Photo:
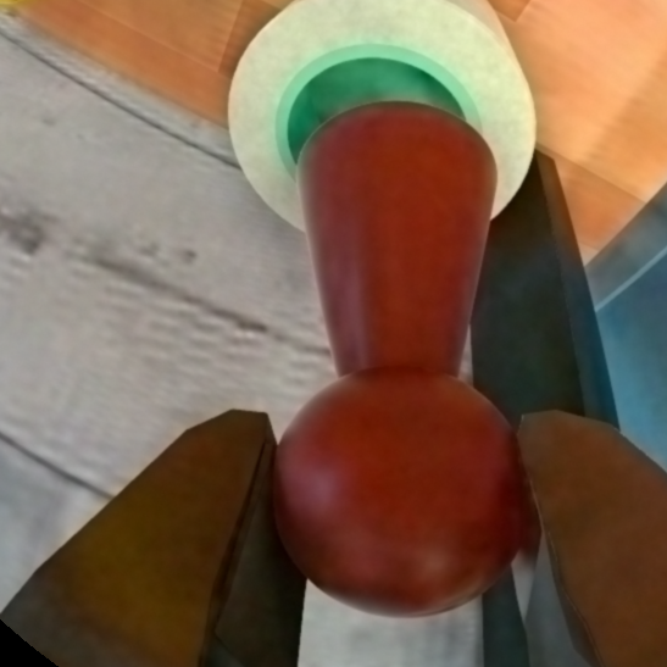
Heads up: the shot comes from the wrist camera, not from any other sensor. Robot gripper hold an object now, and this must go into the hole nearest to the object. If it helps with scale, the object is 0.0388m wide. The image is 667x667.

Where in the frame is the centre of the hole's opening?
(376, 144)
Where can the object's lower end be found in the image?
(396, 183)
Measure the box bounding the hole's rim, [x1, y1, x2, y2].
[287, 57, 469, 214]
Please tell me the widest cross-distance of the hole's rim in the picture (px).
183
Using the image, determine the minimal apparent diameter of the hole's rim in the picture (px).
155
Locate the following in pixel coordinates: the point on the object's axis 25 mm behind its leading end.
(396, 292)
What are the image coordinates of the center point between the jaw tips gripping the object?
(404, 481)
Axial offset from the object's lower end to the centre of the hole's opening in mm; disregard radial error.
14.5 mm
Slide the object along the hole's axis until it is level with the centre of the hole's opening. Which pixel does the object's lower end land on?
(401, 143)
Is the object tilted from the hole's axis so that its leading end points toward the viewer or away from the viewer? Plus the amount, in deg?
5° toward
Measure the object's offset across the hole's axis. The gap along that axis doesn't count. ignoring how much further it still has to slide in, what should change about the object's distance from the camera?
make it farther
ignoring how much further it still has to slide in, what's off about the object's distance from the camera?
it's too close
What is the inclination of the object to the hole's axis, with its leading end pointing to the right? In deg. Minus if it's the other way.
-4
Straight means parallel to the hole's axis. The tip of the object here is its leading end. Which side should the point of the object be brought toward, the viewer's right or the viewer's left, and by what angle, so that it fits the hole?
The viewer's right, 4°
